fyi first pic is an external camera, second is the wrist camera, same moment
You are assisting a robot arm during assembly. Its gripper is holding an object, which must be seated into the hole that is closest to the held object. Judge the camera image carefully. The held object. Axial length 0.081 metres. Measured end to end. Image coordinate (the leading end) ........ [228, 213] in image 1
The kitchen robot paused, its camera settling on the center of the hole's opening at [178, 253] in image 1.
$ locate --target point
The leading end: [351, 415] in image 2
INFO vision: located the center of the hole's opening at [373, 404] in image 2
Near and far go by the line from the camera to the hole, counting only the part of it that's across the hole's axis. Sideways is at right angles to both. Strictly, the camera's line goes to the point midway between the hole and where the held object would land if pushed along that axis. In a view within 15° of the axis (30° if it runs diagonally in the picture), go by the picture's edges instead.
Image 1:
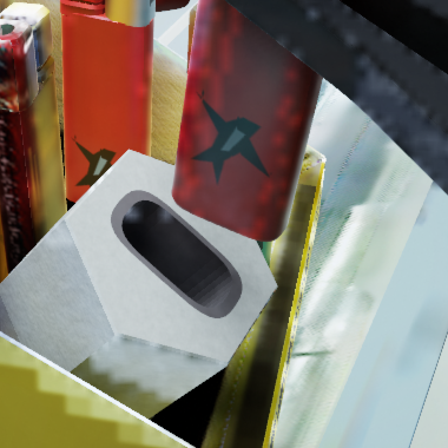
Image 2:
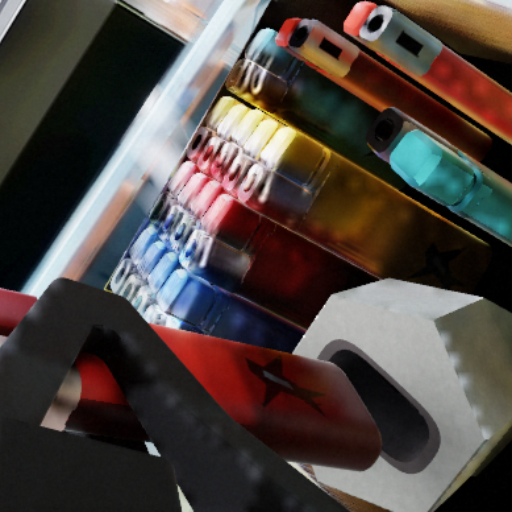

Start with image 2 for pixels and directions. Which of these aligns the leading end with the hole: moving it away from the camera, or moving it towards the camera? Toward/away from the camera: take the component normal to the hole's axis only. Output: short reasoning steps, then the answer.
Image 2: leading end at [351, 415], hole at [373, 404]
Image 1: leading end at [228, 213], hole at [178, 253]
Let g be the gap along the axis, d the offset away from image 2's camera, and s the offset downward in image 2
s ≈ -0.2 mm
In image 2 it looks 5.0 mm out along the axis: 0.5 g + 0.87 d = 5.0
In image 1 it looks 12.3 mm out along the axis: 0.66 g - 0.74 d - 0.13 s = 12.3
Solving: g = 15.2 mm, d = -3.0 mm
Final answer: Away

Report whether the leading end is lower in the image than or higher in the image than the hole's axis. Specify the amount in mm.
0.2 mm higher

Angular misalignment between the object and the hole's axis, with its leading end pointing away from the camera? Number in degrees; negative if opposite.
-10
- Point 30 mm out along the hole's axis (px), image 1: [261, 183]
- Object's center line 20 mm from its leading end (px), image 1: [243, 134]
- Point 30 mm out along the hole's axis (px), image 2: [304, 443]
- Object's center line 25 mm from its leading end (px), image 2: [251, 397]
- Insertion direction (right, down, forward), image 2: [0.61, 0.07, 0.79]
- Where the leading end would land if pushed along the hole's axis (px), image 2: [383, 397]
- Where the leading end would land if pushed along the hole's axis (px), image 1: [187, 247]

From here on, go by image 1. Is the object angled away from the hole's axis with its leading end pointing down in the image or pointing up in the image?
Down

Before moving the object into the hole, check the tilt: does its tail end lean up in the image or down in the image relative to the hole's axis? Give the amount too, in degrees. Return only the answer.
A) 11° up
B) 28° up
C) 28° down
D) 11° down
B
